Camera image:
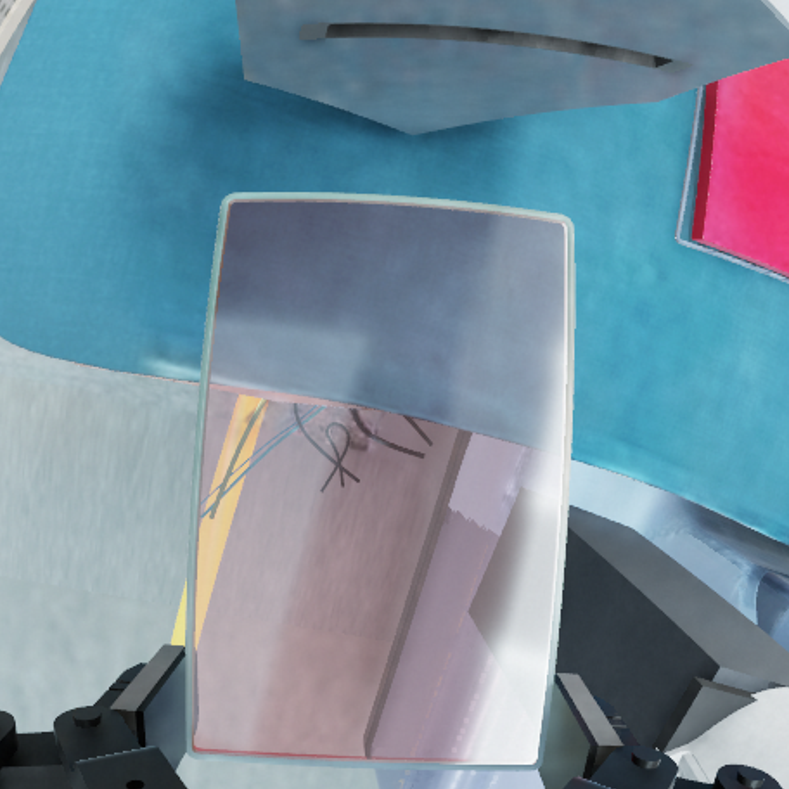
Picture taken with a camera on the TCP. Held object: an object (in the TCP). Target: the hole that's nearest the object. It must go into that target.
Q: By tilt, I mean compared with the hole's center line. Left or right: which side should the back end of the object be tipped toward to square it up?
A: Right
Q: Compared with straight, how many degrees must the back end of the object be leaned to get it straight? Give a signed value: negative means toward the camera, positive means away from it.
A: +18°
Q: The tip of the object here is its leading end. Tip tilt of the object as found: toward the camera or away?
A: As found, the tip is tilted 18° away from the camera.
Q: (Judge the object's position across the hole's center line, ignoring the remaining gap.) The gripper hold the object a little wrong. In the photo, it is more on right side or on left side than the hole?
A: Left side
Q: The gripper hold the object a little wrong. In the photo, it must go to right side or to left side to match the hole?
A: Right side
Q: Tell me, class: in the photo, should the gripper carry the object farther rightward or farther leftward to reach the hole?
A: It should carry it farther rightward.
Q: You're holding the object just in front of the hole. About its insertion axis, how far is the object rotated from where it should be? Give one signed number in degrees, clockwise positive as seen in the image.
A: -9°
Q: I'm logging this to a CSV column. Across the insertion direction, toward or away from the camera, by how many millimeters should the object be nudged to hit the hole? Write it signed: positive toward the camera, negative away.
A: -3.4
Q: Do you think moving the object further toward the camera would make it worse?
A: Yes
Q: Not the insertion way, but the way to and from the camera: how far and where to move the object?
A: 3.4 mm farther from the camera
